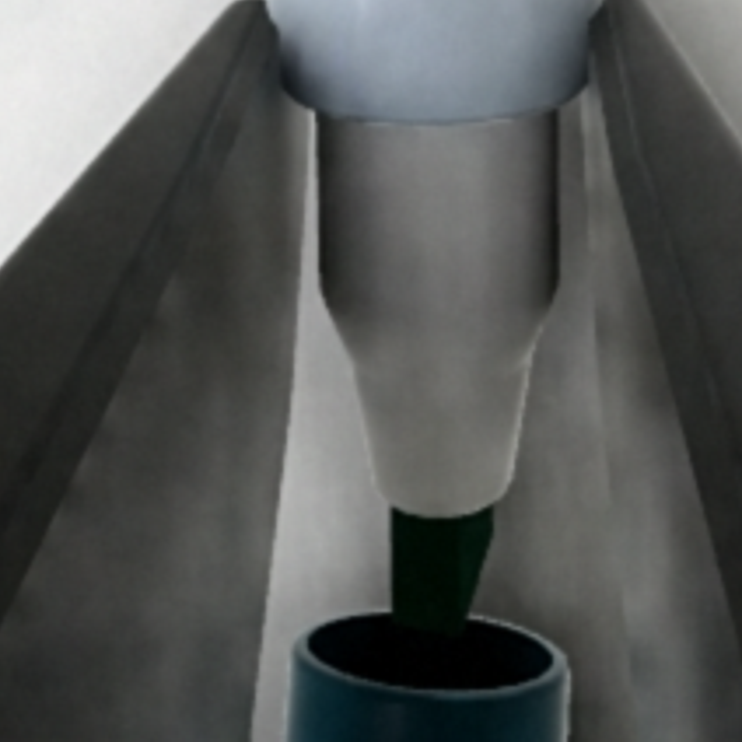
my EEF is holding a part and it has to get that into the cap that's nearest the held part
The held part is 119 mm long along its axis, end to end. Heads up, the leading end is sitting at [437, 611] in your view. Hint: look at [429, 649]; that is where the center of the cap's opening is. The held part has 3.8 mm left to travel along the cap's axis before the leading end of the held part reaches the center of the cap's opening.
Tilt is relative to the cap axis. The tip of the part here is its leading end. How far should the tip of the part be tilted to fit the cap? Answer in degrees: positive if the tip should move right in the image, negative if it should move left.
-4.2°
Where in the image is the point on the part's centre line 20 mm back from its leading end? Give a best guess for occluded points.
[432, 153]
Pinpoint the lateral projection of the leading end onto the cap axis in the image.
[434, 558]
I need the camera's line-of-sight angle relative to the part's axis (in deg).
60.8°
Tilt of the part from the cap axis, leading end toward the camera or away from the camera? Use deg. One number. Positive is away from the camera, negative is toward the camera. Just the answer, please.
15.8
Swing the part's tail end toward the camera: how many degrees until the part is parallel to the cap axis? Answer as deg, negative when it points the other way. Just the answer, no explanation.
-15.8
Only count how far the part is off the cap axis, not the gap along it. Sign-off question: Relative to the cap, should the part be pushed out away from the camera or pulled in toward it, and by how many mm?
Out away from the camera, 9.2 mm
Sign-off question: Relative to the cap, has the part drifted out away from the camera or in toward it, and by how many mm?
In toward the camera, 9.2 mm
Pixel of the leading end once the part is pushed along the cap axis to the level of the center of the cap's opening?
[432, 713]
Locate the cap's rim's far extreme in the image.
[431, 613]
